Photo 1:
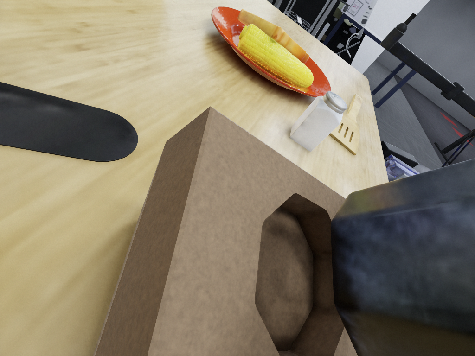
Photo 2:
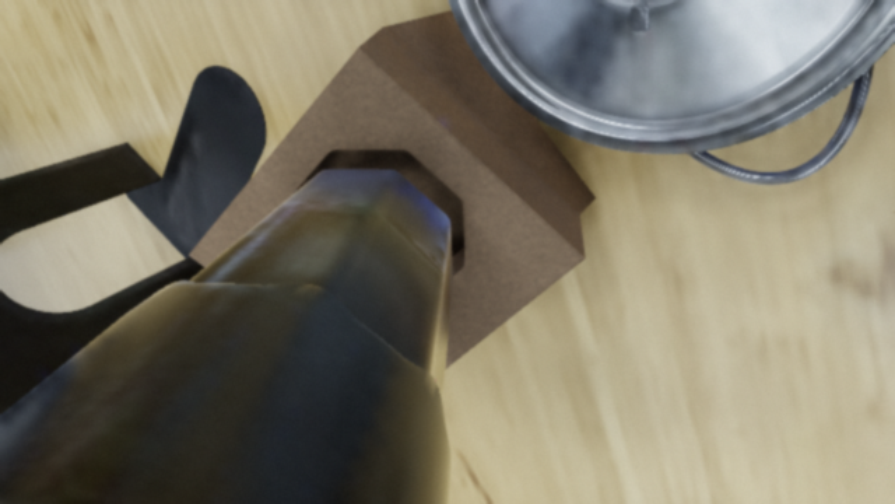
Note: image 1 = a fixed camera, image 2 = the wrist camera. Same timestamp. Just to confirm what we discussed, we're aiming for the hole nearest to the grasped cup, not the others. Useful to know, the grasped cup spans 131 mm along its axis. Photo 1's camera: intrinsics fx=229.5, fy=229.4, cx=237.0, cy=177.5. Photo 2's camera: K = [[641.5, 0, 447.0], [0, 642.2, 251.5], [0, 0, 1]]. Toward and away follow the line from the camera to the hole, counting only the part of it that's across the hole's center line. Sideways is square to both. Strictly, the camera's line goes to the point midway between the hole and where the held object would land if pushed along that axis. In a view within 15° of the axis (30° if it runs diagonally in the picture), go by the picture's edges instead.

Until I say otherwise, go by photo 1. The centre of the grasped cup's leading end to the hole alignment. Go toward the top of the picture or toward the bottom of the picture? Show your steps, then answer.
Leading end at (368, 273), hole at (311, 273)
Gap along the axis ≈ 18.4 mm
Pushed straight in, it lands at (318, 270)
Its miss has a component of 3.9 px toward the top of the picture
Scale that way ≈ 2.8 px/mm
Offset = 3.9 / 2.8 = 1.4 mm
Answer: down
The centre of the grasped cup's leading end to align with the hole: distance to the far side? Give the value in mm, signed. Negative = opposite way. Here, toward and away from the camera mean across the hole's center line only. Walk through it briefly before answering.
Photo 1: leading end at (368, 273), hole at (311, 273)
Photo 2: leading end at (369, 246), hole at (377, 232)
Let g be the gap along the axis, d the offset away from photo 1's camera, and s the offset downward in photo 1
s ≈ -1.4 mm
In photo 1 it looks 18.1 mm out along the axis: 0.85 g + 0.53 d = 18.1
In photo 2 it looks 5.0 mm out along the axis: 0.5 g - 0.85 d + 0.16 s = 5.0
Solving: g = 18.4 mm, d = 4.7 mm
Answer: -4.7
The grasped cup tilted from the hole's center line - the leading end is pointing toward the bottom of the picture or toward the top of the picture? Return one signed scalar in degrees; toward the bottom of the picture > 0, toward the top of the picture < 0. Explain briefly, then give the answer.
Leading end at (368, 273)
20 mm back along its center line: (446, 277)
If it were straight, that would be at (446, 278)
The difference has a component of 1.3 px toward the top of the picture
At about 4.1 px/mm, that's 1.3 / 4.1 = 0.3 mm
Its tail end leans asin(0.3 / 20) = 1° that way, so its leading end points toward the bottom of the picture
Answer: 1
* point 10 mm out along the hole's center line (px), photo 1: (337, 275)
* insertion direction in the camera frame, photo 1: [-0.66, 0.23, 0.72]
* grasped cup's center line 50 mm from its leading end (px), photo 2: (319, 343)
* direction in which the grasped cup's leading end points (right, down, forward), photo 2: [0.13, -0.46, 0.88]
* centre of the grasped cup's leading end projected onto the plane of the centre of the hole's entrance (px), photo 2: (381, 220)
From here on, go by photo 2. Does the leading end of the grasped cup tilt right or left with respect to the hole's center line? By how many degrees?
right, 1 degree
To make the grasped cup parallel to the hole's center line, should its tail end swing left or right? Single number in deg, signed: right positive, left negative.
1
